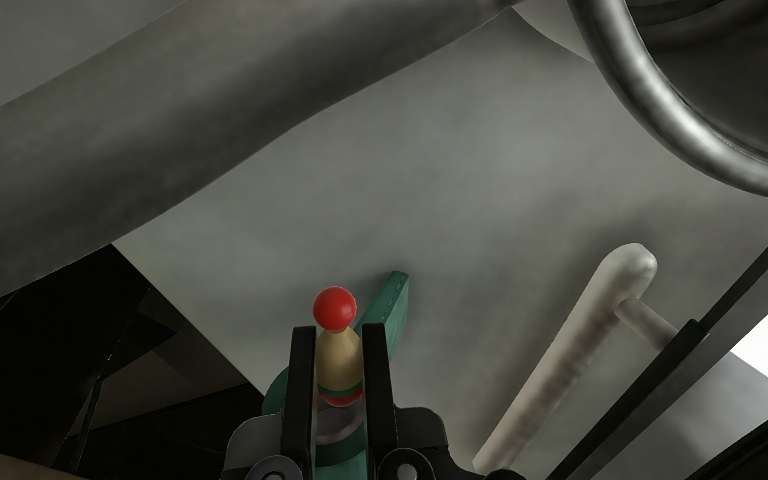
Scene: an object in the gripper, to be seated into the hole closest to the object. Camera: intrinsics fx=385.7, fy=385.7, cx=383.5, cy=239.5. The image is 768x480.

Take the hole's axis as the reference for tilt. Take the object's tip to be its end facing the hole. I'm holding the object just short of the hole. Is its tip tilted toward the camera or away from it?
Toward the camera.
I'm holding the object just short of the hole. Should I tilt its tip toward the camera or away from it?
Away from the camera.
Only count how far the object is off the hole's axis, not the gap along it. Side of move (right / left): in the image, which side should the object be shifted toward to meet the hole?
Left
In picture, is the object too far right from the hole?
Yes
